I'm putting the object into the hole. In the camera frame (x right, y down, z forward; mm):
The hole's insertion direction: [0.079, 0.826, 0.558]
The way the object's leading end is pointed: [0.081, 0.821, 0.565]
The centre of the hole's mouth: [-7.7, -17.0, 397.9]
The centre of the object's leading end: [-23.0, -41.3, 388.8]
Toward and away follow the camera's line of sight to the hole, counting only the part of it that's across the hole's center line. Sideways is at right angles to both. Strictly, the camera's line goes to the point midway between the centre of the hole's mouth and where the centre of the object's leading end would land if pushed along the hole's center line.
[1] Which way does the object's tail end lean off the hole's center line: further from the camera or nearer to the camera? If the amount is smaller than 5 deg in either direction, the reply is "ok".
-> ok
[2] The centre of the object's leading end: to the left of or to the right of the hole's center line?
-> Left
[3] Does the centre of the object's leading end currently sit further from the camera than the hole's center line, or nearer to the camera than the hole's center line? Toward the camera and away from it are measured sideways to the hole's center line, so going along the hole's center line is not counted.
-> Further
